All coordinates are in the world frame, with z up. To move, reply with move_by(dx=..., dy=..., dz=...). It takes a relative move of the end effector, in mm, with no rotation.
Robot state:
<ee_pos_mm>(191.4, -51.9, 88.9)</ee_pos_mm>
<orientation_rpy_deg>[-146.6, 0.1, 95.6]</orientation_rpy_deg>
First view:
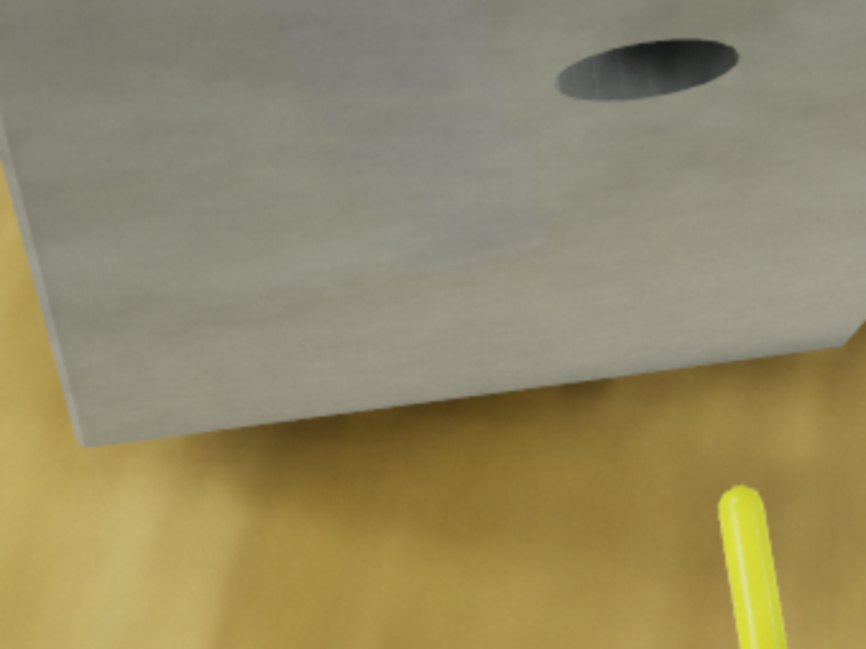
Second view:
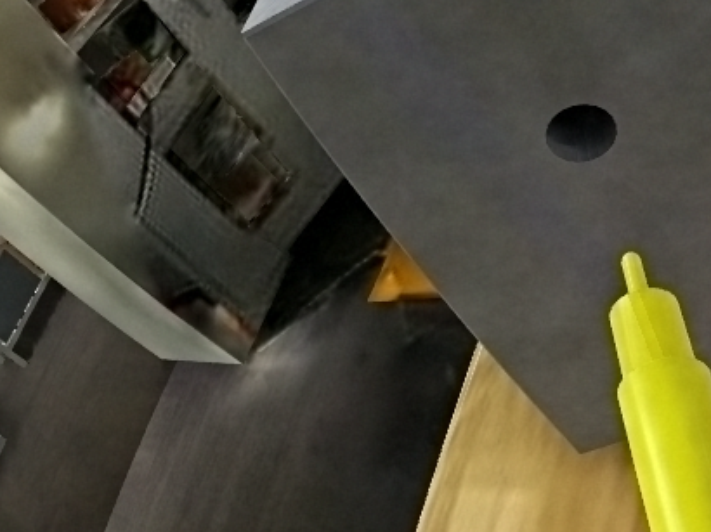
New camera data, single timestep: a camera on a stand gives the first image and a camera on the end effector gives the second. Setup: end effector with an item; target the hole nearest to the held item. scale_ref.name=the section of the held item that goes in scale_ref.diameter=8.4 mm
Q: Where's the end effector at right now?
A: (191.4, -51.9, 88.9)
